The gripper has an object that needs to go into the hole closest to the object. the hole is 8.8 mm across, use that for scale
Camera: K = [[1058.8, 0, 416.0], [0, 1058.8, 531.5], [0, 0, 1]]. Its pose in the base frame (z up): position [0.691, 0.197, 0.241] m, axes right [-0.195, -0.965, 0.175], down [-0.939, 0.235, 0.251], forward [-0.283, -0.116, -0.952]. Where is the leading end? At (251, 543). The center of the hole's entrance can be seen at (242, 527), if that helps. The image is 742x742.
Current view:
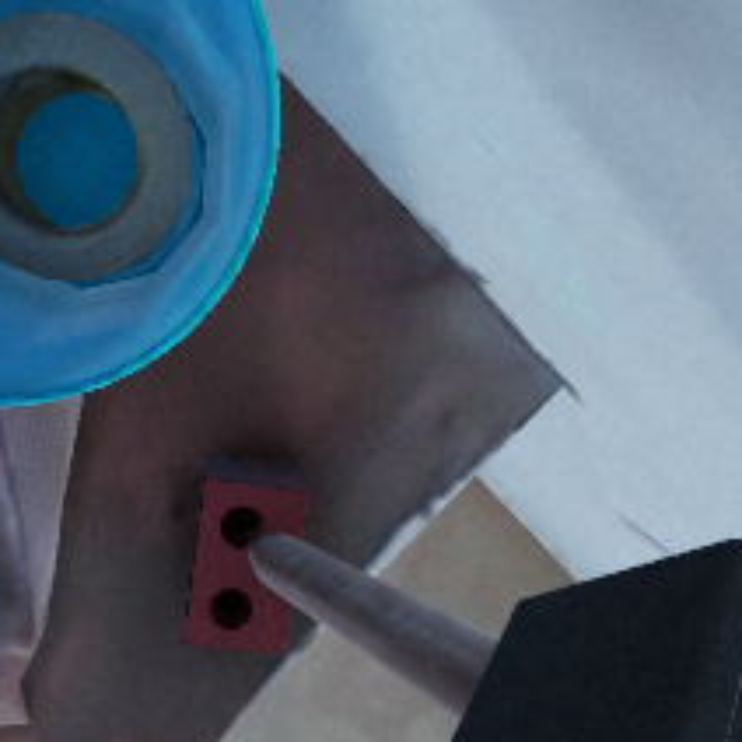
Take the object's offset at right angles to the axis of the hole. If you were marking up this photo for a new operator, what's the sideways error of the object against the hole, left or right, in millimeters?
Right, 1.5 mm
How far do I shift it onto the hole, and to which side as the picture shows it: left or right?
1.5 mm to the left
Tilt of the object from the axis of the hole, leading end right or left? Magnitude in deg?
left, 13°
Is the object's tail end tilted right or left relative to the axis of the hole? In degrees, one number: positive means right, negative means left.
13
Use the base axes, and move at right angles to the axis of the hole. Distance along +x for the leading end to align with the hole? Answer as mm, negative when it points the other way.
1.4
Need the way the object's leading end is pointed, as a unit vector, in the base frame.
[-0.05, 0.24, -0.97]
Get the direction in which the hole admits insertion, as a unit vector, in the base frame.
[0.00, 0.00, -1.00]
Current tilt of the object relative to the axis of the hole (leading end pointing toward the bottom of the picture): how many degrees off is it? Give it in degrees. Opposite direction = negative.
6
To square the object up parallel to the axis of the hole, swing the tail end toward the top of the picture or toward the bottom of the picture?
down
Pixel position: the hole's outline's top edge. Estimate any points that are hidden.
(241, 506)
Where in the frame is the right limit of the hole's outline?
(264, 526)
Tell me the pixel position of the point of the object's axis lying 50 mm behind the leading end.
(334, 593)
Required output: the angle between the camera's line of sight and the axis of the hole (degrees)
14°
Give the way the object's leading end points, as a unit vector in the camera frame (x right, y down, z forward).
[-0.39, -0.14, 0.91]
